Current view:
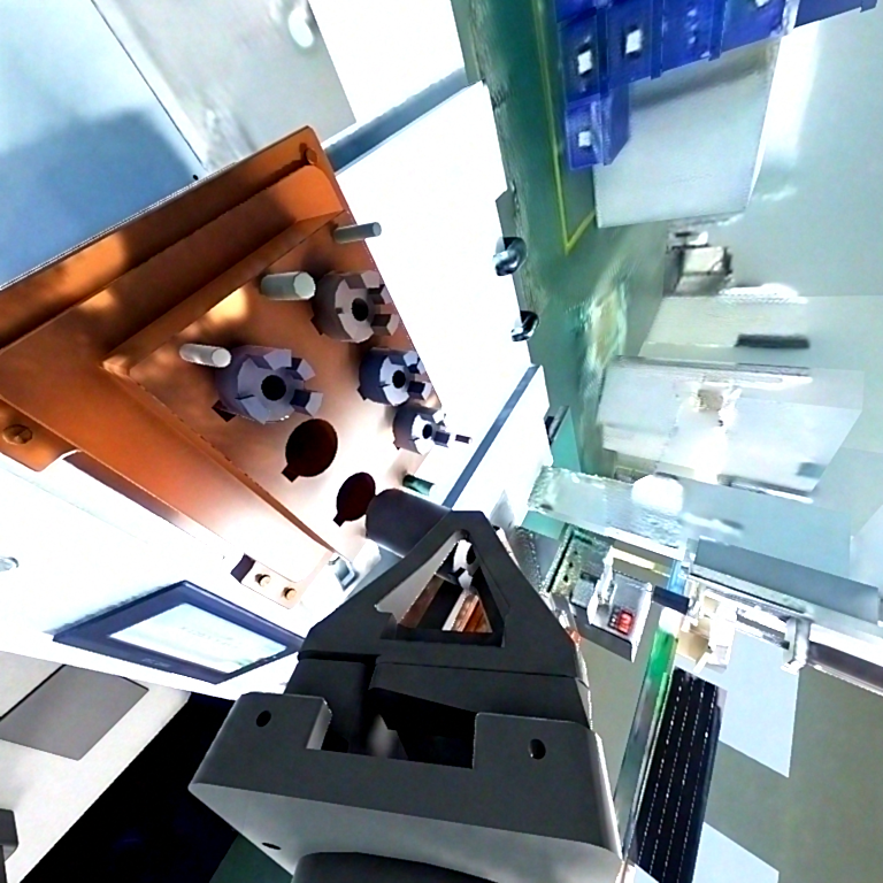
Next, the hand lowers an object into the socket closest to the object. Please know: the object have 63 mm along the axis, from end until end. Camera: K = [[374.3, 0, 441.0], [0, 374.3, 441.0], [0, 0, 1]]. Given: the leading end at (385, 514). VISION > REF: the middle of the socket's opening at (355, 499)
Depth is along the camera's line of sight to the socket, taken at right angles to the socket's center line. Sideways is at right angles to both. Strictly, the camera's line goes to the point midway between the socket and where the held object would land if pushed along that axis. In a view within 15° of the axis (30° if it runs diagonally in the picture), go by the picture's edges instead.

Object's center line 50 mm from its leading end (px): (469, 551)
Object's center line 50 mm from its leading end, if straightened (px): (468, 551)
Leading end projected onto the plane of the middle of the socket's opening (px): (346, 496)
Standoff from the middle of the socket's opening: 30.4 mm
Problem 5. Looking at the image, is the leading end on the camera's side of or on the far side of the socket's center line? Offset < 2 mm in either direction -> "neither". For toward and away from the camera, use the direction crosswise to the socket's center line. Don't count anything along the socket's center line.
Camera's side
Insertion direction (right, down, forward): [-0.79, -0.20, 0.58]
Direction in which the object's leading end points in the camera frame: [-0.79, -0.20, 0.58]
